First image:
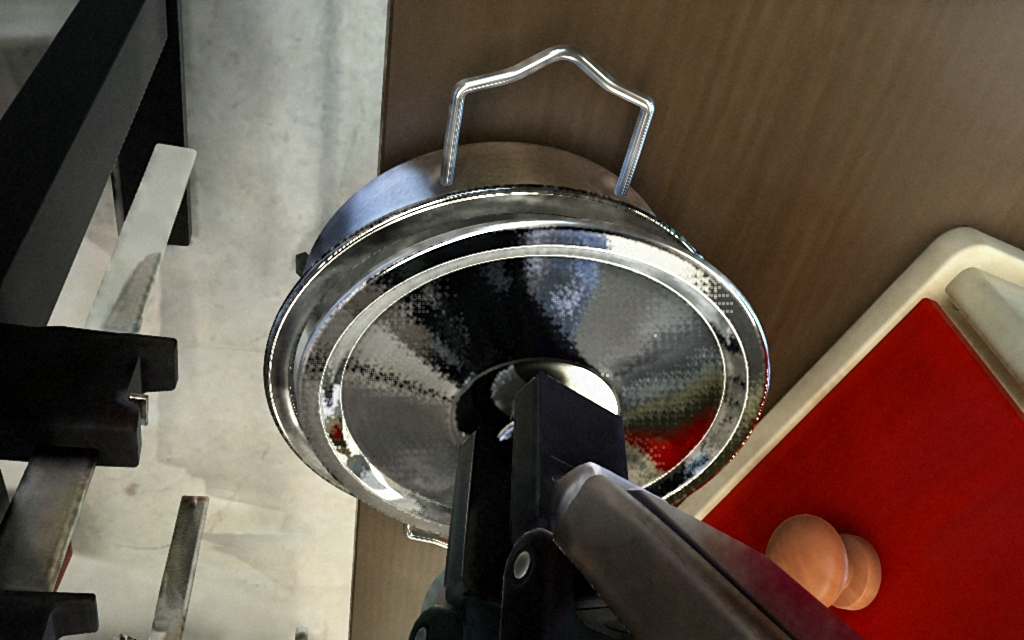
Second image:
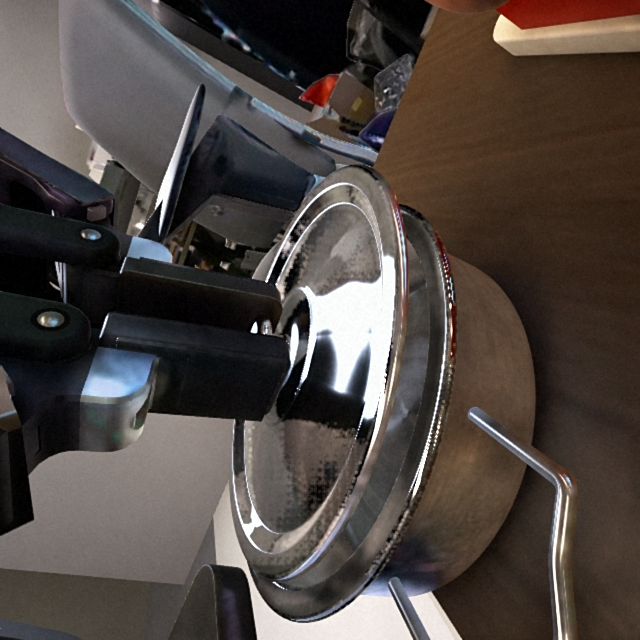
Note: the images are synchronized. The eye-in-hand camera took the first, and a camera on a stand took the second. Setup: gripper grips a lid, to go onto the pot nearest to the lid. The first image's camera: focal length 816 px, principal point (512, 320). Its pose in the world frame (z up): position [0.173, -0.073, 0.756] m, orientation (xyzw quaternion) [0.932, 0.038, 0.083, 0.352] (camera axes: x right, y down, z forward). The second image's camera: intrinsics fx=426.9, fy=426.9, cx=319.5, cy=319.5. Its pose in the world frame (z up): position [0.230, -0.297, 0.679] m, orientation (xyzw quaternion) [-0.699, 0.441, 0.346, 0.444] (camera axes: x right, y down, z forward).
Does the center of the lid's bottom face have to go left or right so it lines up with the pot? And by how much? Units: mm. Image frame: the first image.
Left, 5.6 mm
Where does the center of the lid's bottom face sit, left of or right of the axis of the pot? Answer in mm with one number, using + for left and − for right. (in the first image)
-5.6
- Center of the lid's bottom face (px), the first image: (533, 404)
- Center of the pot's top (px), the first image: (503, 386)
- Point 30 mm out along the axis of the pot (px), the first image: (523, 501)
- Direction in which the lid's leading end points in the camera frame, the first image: [-0.05, -0.67, 0.74]
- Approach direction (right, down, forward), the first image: [-0.13, -0.66, 0.74]
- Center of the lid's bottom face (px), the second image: (296, 357)
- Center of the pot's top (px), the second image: (312, 385)
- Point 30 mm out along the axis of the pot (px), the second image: (198, 352)
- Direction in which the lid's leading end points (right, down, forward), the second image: [0.90, 0.24, 0.37]
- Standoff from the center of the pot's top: 6.5 mm
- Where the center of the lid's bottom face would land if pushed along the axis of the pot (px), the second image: (318, 364)
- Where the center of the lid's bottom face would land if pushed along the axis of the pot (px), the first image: (529, 382)
